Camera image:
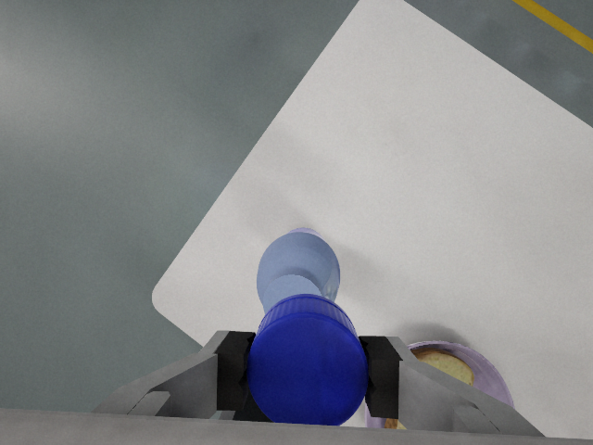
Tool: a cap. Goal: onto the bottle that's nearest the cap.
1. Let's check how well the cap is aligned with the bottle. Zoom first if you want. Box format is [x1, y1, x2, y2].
[250, 250, 430, 430]
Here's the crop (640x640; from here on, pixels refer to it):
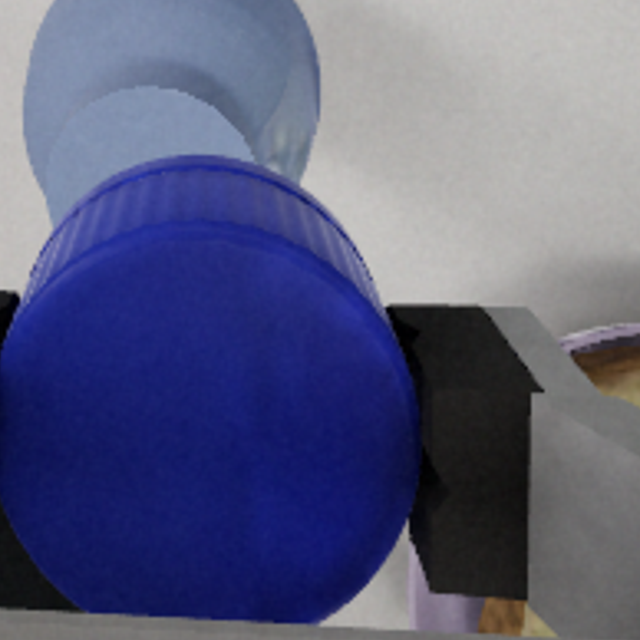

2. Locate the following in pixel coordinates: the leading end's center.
(199, 330)

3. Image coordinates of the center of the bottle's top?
(152, 195)

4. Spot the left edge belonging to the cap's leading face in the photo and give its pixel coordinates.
(24, 310)

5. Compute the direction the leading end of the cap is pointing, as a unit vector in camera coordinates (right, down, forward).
[0.05, 0.01, 1.00]

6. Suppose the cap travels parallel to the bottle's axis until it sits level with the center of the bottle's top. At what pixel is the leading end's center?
(201, 210)

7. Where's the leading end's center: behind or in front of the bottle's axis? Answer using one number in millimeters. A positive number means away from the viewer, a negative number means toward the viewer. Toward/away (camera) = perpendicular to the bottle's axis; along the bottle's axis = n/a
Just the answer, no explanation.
1.5

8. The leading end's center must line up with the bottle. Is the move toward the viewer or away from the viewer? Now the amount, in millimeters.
toward, 1.5 mm

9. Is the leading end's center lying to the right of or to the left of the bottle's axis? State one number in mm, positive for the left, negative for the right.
-7.8
